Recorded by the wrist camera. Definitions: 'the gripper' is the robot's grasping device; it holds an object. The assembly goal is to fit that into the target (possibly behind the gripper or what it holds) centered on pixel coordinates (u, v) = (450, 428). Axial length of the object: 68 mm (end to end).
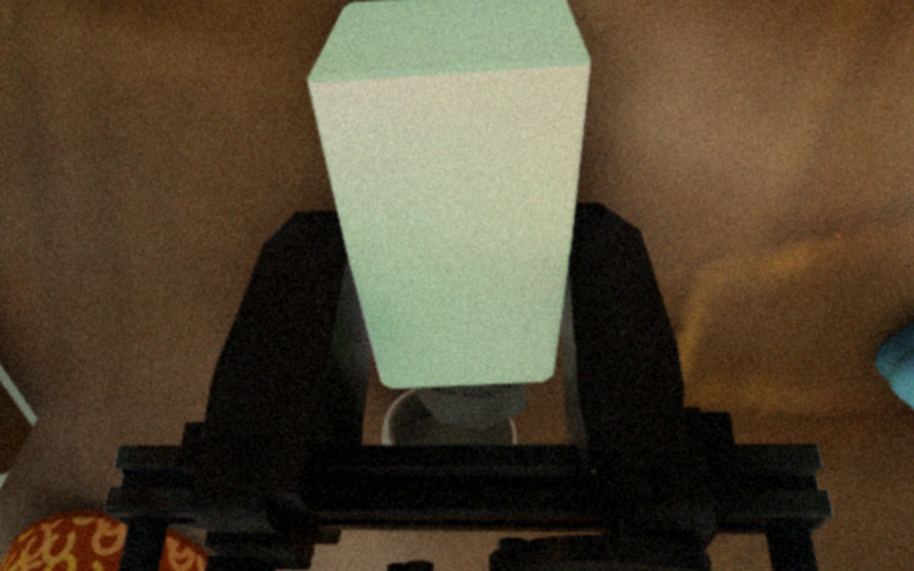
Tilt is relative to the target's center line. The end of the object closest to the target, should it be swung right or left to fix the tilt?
It should be swung left.
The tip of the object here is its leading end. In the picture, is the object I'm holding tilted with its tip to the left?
No
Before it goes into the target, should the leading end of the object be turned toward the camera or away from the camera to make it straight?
away
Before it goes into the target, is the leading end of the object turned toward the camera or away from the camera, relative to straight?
toward
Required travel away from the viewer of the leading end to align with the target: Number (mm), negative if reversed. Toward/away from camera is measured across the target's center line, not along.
3
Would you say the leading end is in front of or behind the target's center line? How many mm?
In front, 3 mm
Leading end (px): (475, 387)
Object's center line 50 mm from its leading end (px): (462, 143)
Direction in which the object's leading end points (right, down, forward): [0.07, 0.82, 0.56]
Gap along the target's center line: 16 mm
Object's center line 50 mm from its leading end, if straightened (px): (514, 154)
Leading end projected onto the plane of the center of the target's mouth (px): (466, 442)
